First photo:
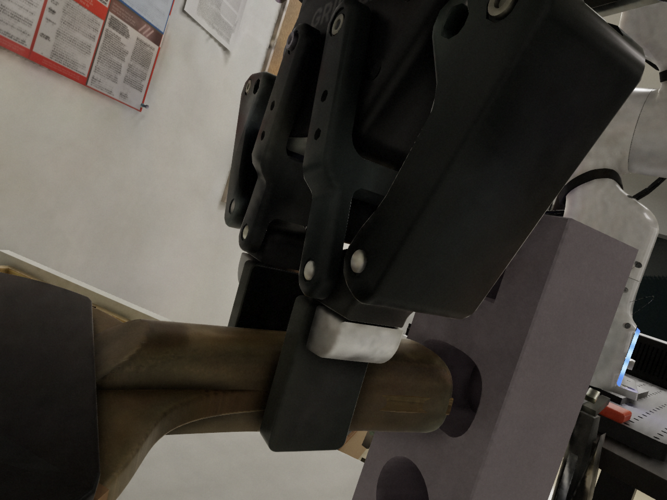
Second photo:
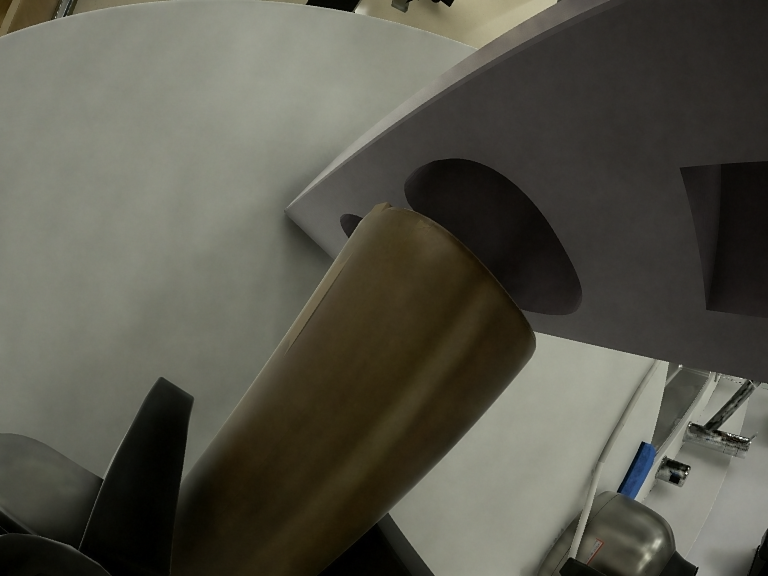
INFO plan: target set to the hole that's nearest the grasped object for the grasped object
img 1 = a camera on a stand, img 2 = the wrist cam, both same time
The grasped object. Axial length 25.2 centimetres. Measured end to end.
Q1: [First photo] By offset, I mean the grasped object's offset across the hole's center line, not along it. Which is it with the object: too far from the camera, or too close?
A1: Too far from the camera, 1.9 mm.

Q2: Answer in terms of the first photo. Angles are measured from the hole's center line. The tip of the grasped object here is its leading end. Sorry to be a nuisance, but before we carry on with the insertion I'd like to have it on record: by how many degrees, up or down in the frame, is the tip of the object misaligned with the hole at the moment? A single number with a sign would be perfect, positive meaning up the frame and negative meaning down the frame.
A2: +5°

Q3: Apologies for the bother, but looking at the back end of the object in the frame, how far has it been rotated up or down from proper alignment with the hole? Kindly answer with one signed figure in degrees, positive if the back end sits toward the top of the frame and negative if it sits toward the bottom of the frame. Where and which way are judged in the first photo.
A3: -5°

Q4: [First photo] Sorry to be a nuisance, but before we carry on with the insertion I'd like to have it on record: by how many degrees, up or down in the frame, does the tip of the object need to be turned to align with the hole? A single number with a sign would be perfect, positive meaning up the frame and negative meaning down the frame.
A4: -5°
